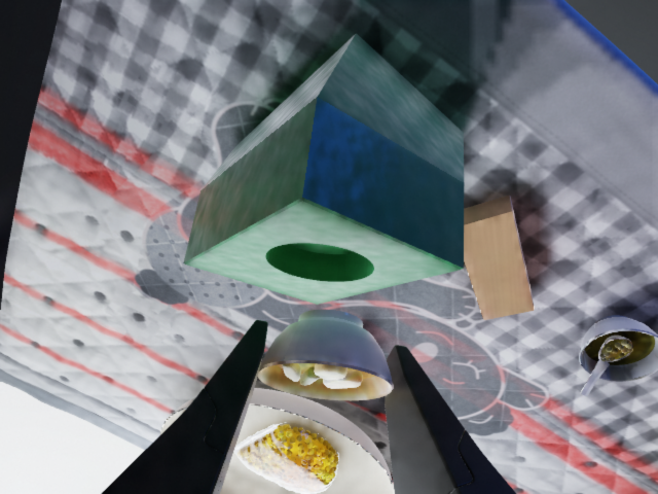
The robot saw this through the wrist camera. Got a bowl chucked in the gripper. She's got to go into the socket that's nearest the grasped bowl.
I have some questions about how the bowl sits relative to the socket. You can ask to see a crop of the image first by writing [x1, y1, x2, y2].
[160, 140, 450, 430]
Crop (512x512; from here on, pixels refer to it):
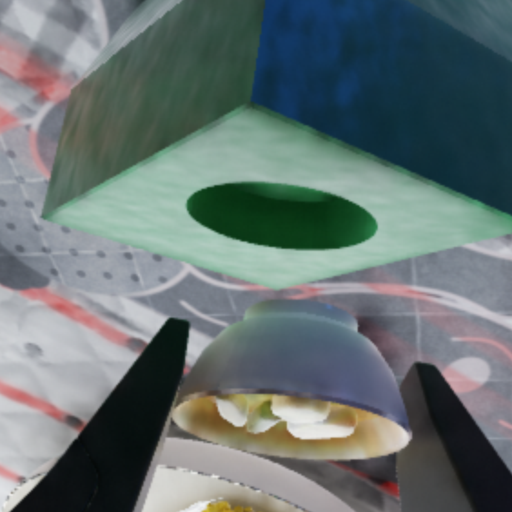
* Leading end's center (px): x=301, y=321
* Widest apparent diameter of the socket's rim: 192 px
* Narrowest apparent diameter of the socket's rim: 65 px
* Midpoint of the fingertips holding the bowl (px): x=309, y=352
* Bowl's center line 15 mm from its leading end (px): x=292, y=400
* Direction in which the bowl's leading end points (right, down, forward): [0.10, -0.86, 0.50]
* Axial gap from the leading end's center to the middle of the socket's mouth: 0.025 m
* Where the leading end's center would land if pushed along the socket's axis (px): x=314, y=199

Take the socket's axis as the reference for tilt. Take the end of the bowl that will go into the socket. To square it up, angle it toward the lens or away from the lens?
Toward the lens

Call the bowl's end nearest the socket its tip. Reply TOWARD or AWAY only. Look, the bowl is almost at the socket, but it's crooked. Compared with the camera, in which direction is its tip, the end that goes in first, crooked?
AWAY

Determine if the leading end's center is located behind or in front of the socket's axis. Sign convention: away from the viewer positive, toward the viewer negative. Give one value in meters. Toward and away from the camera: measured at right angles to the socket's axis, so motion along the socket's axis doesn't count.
-0.014
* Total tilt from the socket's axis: 8°
